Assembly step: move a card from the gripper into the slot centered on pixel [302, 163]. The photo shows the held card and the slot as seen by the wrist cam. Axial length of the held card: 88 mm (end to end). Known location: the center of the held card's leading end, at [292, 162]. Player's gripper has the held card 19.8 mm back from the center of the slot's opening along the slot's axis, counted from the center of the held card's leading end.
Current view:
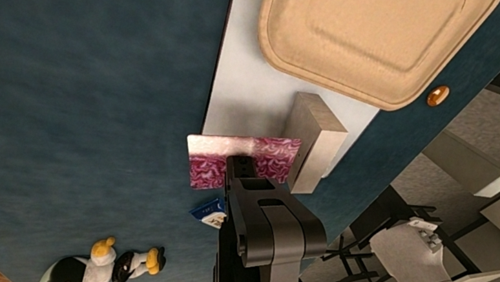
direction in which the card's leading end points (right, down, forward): [0.96, 0.02, 0.29]

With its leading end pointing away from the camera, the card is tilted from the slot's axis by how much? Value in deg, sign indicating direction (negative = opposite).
0
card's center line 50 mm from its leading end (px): [237, 163]
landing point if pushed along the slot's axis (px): [312, 163]

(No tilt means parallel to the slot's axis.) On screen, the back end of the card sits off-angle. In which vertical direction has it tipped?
Down

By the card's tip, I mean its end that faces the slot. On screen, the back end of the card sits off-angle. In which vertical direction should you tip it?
Up

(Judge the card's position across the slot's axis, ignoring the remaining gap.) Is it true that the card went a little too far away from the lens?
No

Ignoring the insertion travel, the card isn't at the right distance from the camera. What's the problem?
It's too close to the camera.
